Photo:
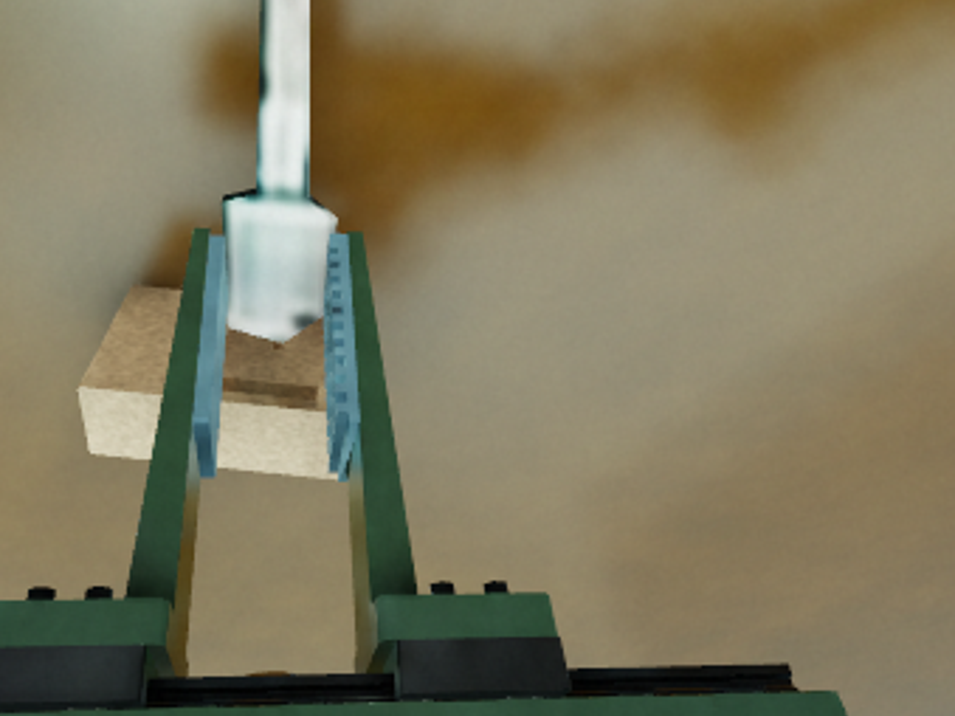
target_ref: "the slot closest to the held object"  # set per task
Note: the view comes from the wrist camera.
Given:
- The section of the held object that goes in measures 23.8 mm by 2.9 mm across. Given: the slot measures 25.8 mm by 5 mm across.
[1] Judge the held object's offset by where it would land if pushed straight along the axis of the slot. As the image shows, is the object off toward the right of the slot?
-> Yes
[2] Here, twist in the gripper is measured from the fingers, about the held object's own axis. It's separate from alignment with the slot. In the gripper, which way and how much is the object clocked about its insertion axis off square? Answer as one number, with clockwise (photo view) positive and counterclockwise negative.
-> 5°
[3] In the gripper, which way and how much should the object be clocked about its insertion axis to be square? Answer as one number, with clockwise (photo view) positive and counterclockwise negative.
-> -5°
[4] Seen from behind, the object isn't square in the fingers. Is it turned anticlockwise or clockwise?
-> clockwise
